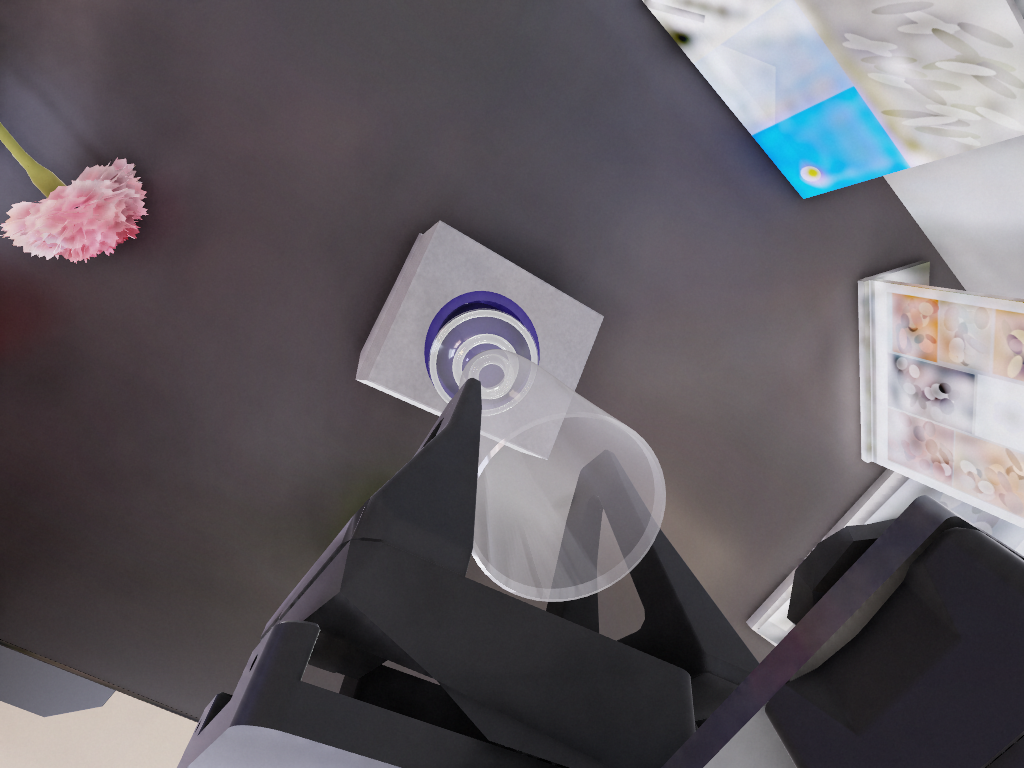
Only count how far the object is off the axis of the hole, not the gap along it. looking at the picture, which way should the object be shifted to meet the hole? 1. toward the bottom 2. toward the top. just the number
2
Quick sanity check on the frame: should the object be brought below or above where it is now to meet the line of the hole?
Above
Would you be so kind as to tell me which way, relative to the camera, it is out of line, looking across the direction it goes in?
Toward the camera
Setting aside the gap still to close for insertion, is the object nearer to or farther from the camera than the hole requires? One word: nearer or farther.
nearer
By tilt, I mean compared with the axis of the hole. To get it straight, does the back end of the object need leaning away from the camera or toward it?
Away from the camera
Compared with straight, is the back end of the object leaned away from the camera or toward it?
Toward the camera
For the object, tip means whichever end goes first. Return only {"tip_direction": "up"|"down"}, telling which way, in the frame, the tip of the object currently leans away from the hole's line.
{"tip_direction": "up"}
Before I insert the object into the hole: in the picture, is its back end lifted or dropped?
Dropped
